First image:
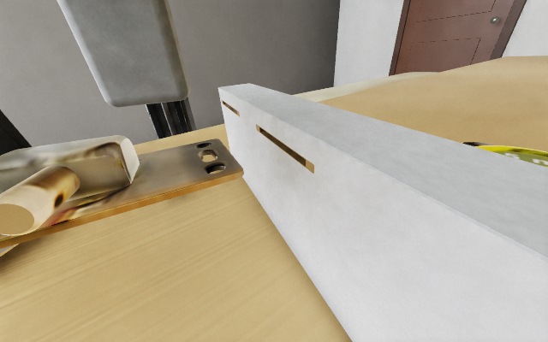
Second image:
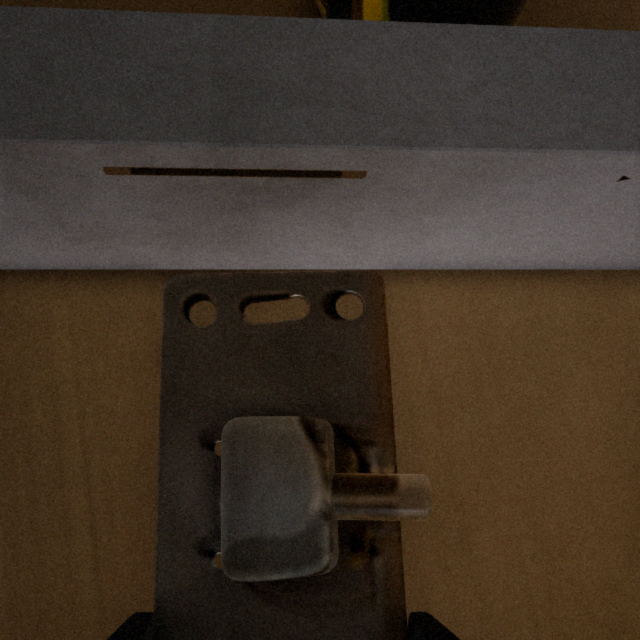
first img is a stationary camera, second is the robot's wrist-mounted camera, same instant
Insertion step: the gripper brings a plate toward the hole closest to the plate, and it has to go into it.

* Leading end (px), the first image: (230, 152)
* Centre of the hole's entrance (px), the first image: (278, 143)
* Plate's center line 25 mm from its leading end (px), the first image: (146, 172)
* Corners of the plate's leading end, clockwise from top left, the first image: (218, 137), (247, 168), (248, 174), (219, 141)
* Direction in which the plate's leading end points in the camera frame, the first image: [0.90, -0.27, 0.35]
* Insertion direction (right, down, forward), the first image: [0.90, -0.27, 0.34]
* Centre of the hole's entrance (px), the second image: (237, 172)
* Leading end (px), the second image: (272, 270)
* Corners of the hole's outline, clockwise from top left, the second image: (128, 167), (343, 171), (341, 177), (130, 174)
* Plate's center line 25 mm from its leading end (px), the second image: (275, 411)
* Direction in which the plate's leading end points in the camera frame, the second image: [-0.04, -0.97, 0.26]
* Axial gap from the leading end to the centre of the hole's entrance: 21 mm
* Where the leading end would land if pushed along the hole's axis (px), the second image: (270, 163)
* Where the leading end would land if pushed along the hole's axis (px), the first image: (285, 138)
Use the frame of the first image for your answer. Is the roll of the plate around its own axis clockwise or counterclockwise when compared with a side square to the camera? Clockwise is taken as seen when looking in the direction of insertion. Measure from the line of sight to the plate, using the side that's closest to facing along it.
Clockwise
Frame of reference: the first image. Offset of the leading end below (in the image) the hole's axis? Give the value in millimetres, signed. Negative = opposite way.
-1
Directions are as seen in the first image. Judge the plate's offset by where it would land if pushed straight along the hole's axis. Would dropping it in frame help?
Yes
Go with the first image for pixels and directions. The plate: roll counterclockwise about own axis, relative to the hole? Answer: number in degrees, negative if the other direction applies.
+5.9
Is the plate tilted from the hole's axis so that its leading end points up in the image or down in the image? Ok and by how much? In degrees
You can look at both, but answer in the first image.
0.2° down
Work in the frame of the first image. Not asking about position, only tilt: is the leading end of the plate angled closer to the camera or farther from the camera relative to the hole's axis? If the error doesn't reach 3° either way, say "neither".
neither
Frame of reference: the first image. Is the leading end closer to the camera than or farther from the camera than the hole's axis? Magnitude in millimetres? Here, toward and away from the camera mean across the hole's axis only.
7 mm closer
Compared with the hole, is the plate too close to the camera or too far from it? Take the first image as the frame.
Too close
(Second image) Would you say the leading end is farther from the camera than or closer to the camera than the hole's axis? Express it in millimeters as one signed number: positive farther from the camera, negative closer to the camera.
-4
